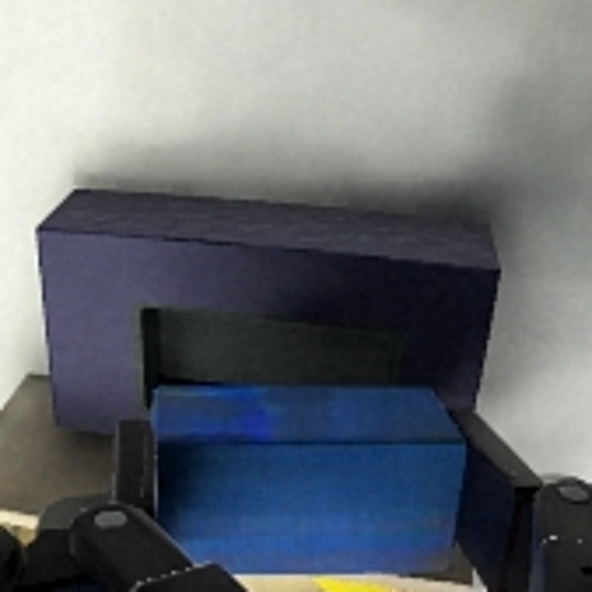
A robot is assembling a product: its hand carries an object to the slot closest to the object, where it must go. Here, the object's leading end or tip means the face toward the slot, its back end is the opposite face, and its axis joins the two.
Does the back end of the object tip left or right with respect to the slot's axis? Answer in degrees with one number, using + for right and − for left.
11

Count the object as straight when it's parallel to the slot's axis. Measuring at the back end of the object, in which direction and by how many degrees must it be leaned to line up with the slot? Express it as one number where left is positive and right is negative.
+11°

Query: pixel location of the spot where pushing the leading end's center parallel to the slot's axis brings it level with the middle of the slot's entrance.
[306, 383]

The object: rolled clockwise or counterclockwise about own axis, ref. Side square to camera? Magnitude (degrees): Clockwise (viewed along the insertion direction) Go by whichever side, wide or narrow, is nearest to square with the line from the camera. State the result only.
Clockwise, 17°

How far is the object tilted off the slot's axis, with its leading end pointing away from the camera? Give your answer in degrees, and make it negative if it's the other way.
14

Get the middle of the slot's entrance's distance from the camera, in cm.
20.7 cm

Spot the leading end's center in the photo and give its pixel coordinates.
[292, 448]

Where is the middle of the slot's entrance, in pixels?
[262, 373]

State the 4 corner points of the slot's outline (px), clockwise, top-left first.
[140, 306], [394, 333], [379, 439], [144, 409]

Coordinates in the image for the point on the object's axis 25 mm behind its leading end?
[308, 505]
